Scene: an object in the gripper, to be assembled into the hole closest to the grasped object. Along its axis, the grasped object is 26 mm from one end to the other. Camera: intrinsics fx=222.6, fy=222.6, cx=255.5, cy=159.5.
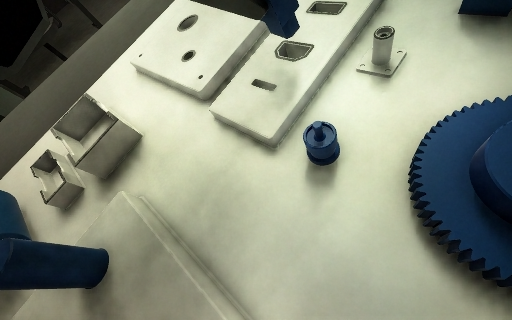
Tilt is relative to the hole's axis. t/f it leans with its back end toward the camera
true
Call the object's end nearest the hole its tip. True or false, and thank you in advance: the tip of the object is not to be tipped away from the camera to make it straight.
True
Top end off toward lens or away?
toward
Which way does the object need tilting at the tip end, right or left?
Left
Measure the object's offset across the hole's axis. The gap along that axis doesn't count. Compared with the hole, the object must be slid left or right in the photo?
Right
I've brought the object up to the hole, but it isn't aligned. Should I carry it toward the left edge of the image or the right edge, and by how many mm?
The right edge, 1.3 mm
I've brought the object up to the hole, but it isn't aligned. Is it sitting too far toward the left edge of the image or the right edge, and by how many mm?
The left edge, 1.3 mm
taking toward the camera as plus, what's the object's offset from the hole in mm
+2.5 mm
